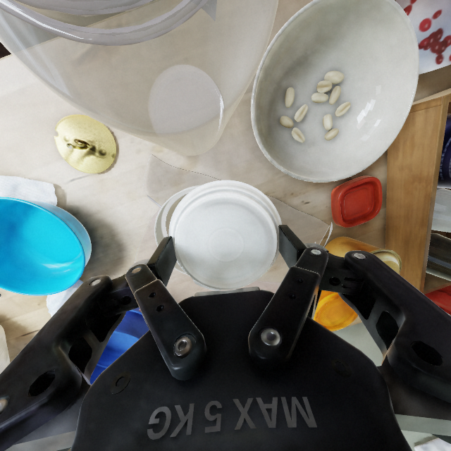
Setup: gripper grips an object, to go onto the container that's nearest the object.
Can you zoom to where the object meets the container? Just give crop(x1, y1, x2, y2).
crop(130, 140, 340, 350)
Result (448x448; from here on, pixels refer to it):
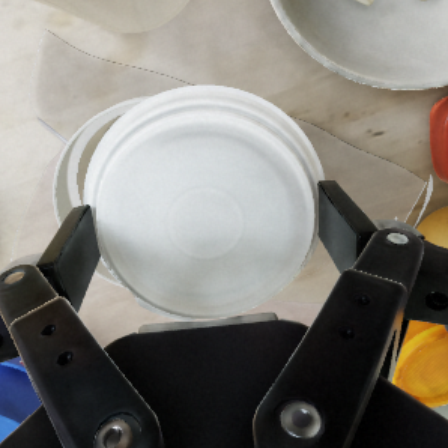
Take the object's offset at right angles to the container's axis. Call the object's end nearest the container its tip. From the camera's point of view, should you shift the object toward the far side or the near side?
The far side
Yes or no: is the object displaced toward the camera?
Yes
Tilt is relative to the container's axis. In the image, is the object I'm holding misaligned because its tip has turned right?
Yes
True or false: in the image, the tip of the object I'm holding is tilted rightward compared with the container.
True
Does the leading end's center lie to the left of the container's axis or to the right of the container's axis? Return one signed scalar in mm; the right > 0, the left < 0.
18.4
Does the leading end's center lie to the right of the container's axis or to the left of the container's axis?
right
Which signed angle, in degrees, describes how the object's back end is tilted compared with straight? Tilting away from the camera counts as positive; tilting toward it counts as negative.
-6°
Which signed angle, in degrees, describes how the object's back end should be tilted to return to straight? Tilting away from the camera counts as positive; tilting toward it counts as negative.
+6°
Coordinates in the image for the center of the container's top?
[159, 204]
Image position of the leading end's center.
[204, 213]
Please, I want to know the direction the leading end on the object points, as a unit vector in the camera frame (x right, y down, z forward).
[0.00, -0.26, 0.97]
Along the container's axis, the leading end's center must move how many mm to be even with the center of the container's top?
18.7 mm
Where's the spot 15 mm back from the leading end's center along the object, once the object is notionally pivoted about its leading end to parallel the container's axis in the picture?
[208, 231]
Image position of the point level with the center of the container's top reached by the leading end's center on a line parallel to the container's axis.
[199, 195]
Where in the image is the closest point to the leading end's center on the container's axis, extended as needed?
[158, 223]
